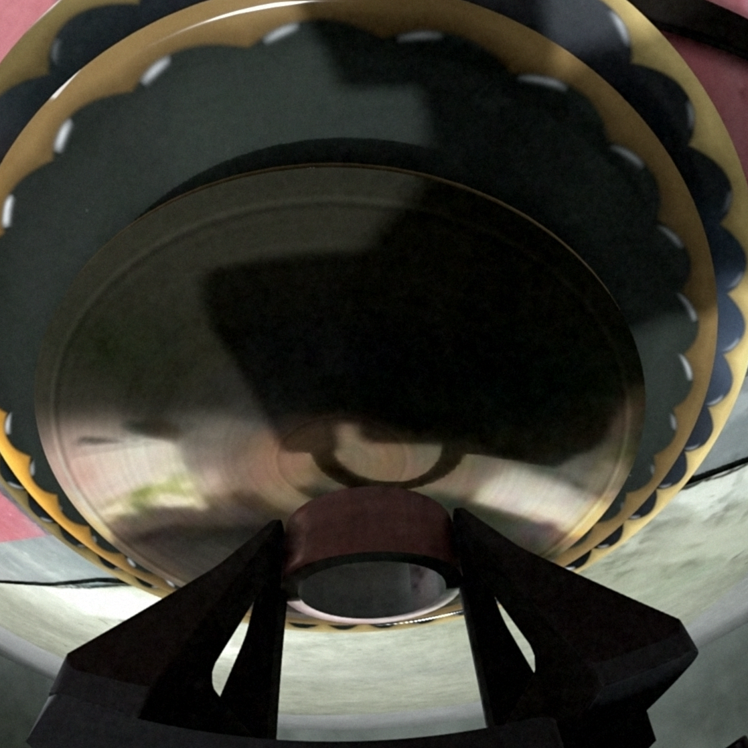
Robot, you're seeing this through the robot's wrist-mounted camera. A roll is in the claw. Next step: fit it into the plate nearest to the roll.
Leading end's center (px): (369, 537)
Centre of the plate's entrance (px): (338, 522)
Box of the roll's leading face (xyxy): [285, 486, 452, 573]
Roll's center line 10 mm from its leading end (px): (370, 566)
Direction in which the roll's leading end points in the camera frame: [-0.04, -0.68, 0.73]
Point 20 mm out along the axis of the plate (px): (337, 574)
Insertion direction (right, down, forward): [-0.03, -0.69, 0.72]
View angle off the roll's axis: 59.0°
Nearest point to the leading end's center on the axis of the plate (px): (338, 552)
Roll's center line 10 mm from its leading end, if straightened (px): (370, 566)
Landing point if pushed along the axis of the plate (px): (368, 506)

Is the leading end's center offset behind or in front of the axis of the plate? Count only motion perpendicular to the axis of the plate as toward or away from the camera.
In front

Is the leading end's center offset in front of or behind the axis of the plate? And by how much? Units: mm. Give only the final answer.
9 mm in front

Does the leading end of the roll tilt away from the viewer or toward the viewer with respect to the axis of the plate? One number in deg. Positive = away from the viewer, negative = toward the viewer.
0.7
